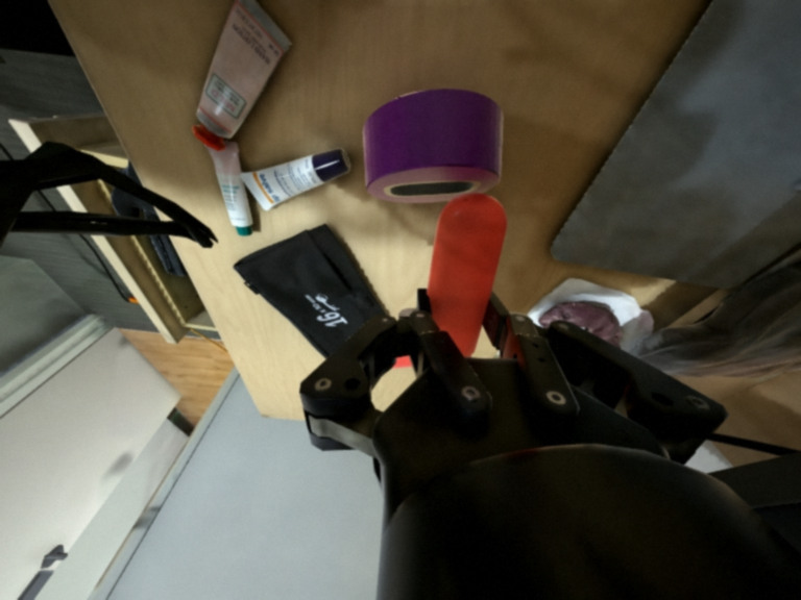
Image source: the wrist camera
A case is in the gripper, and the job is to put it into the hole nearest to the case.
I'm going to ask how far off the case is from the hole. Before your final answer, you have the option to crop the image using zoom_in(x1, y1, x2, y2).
zoom_in(310, 170, 690, 550)
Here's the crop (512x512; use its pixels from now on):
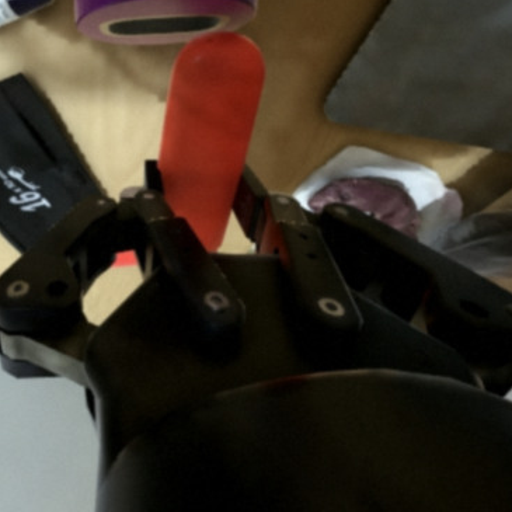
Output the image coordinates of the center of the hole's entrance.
(162, 26)
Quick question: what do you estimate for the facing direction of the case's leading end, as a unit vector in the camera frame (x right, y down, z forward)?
[0.01, -0.79, -0.61]
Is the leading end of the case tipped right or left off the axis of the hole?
right
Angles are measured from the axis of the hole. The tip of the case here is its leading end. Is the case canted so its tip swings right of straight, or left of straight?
Right
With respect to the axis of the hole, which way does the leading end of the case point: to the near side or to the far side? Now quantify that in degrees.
25.8 degrees to the near side
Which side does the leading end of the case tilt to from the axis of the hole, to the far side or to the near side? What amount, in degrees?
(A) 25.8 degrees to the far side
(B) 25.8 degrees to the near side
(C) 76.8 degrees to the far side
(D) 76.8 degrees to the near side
B
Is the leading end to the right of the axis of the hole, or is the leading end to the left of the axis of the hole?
right
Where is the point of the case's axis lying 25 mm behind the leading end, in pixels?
(212, 97)
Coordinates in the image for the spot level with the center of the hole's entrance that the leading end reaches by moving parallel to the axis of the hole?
(225, 20)
